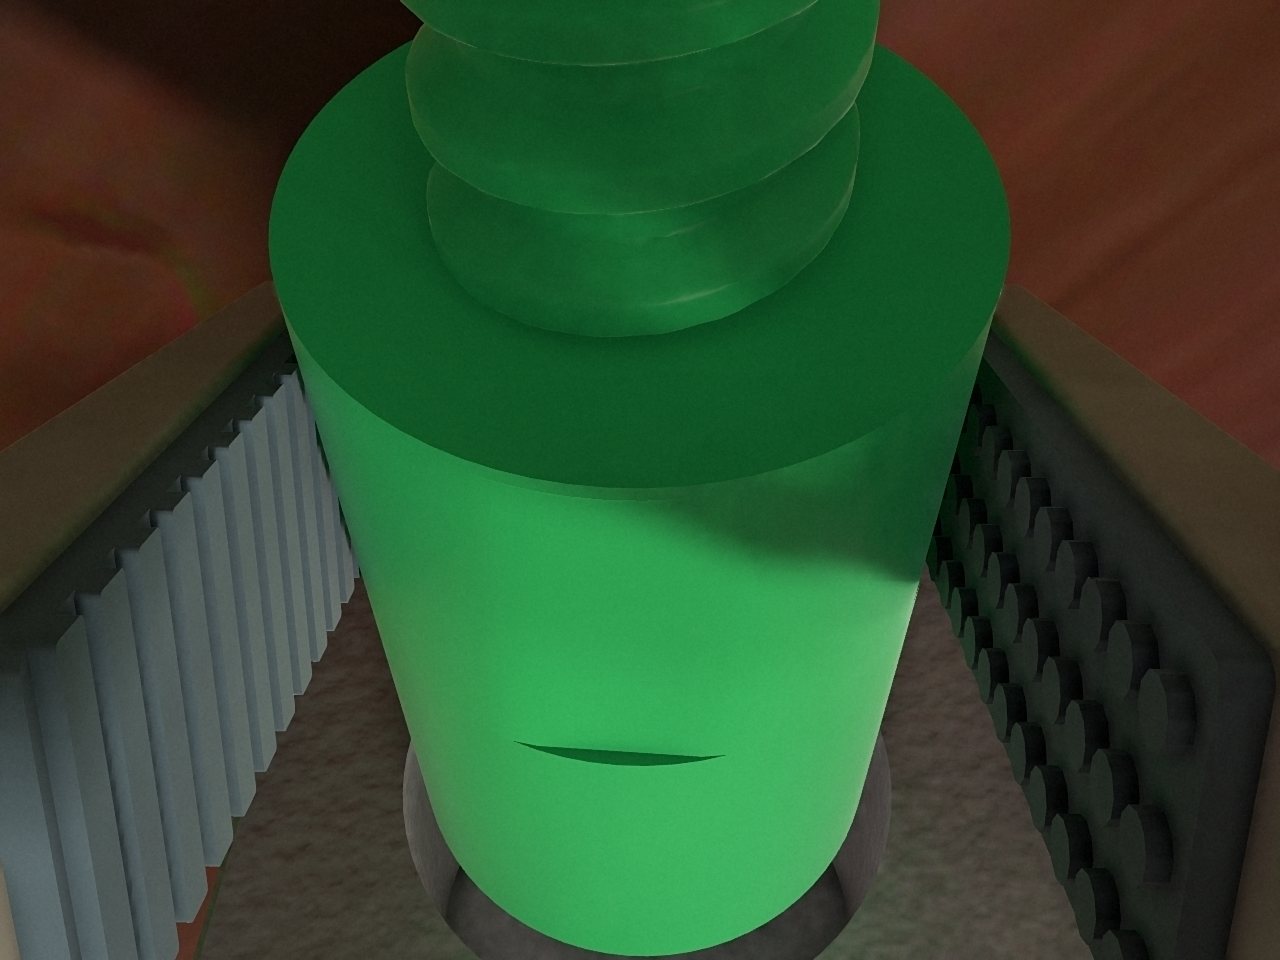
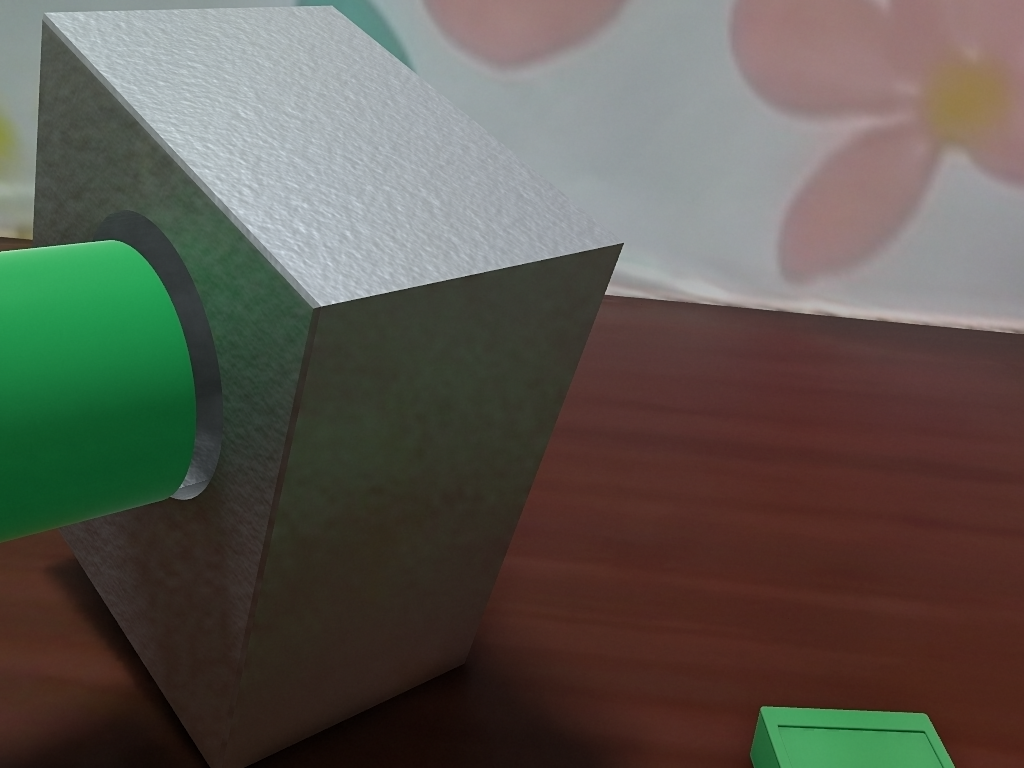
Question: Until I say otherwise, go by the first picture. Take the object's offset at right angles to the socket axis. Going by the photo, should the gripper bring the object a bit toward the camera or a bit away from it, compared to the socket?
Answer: A bit toward the camera, 1.9 mm.
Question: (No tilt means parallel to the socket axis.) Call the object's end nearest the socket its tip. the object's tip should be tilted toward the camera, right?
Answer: yes
